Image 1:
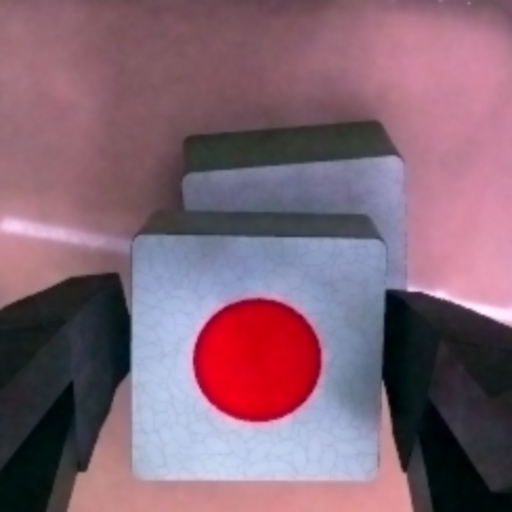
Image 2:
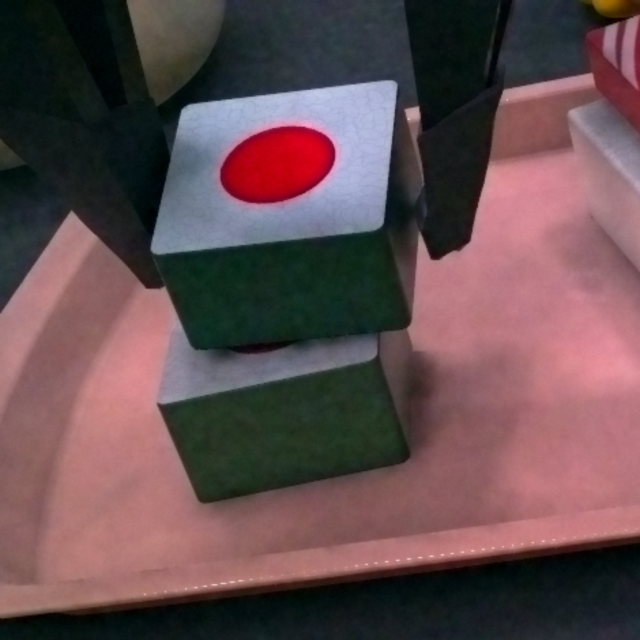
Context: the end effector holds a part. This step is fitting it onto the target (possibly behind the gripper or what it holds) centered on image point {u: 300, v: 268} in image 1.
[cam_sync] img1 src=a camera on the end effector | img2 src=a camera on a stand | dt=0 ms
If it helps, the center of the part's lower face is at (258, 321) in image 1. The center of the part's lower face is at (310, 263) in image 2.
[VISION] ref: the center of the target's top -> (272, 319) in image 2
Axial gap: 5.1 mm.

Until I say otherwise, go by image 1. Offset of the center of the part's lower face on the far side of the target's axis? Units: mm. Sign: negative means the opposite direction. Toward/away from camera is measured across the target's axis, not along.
6

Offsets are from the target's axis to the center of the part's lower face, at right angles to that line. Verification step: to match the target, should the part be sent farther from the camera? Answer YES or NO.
NO

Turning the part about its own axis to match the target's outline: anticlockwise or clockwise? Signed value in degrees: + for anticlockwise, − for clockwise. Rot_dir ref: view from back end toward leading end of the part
6

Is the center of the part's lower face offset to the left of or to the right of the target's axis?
Left

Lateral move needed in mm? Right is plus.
8 mm

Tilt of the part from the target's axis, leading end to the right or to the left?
Right

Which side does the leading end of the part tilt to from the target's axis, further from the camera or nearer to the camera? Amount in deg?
Further, 12°

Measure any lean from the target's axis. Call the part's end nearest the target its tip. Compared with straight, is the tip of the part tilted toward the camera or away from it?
The tip is tilted 12° away from the camera.

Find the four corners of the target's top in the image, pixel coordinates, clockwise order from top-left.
(178, 172), (406, 153), (411, 354), (199, 376)

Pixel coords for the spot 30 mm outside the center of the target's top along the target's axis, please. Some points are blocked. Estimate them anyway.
(319, 355)

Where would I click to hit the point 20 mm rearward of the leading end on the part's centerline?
(257, 358)

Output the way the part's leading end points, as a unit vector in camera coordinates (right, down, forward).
[-0.05, -0.15, 0.99]

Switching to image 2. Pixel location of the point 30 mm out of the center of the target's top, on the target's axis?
(214, 158)

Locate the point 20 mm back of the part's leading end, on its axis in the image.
(279, 169)

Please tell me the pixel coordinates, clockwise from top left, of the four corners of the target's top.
(178, 285), (383, 240), (378, 357), (152, 405)

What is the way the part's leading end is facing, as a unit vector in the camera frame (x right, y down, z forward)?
[0.15, 0.63, 0.76]

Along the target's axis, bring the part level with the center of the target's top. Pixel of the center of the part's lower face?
(319, 289)

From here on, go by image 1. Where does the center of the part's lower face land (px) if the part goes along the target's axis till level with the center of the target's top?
(257, 307)

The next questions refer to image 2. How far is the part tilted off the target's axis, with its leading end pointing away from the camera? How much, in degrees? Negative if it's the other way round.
12

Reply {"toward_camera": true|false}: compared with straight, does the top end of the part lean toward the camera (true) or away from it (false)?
{"toward_camera": true}
